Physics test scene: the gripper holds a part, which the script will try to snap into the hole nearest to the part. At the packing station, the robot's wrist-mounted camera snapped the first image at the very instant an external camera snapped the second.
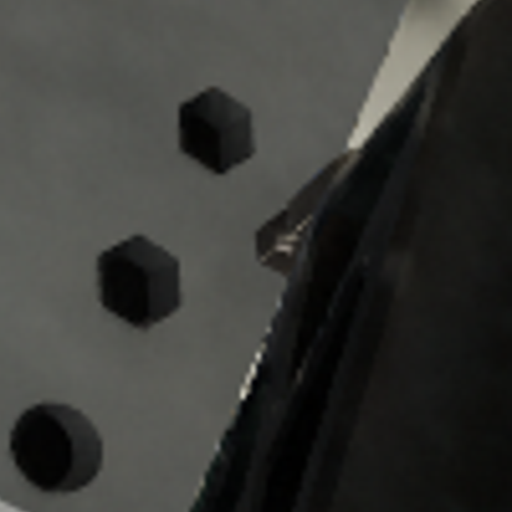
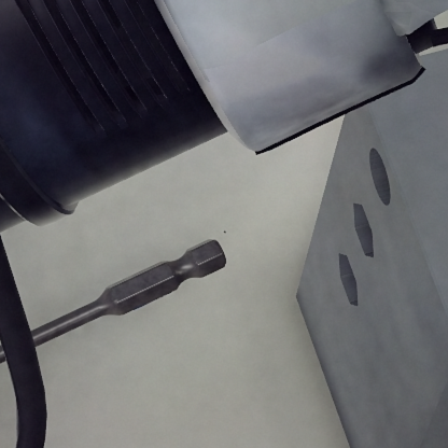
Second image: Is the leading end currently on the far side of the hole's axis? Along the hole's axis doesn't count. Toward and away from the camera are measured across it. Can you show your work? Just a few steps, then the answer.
The second image: leading end at (220, 251), hole at (363, 230)
The first image: leading end at (279, 250), hole at (140, 281)
Let g be the gap along the axis, d the offset away from the second image's camera, and s the offset downward in the second image
s ≈ -3.5 mm
In the second image it looks 30.1 mm out along the axis: 0.97 g + 0.24 d = 30.1
In the first image it looks 16.5 mm out along the axis: 0.41 g + 0.87 d - 0.27 s = 16.5
Solving: g = 30.1 mm, d = 3.7 mm
=> yes
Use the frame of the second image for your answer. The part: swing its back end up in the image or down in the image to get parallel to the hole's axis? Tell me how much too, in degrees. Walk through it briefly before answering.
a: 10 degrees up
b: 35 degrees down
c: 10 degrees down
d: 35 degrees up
Leading end at (220, 251)
30 mm back along its center line: (93, 310)
If it were straight, that would be at (84, 287)
The difference has a component of 25.0 px down in the image
At about 4.8 px/mm, that's 25.0 / 4.8 = 5.2 mm
Its back end leans asin(5.2 / 30) = 10° that way, so its leading end points up in the image
=> a
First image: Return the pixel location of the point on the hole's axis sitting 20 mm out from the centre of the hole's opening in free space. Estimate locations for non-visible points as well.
(203, 258)
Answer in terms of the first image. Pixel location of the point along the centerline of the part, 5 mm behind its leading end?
(294, 237)
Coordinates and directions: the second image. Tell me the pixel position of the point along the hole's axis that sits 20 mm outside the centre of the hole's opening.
(274, 254)
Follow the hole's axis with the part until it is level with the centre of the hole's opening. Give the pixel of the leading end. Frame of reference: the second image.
(355, 215)
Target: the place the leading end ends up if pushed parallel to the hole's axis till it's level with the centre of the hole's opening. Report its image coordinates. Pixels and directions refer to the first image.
(174, 286)
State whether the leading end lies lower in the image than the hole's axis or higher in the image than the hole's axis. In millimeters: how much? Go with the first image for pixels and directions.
2.2 mm lower
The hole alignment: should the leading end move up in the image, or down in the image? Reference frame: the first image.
up
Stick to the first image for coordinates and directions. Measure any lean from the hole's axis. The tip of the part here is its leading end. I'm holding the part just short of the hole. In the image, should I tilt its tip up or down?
Up
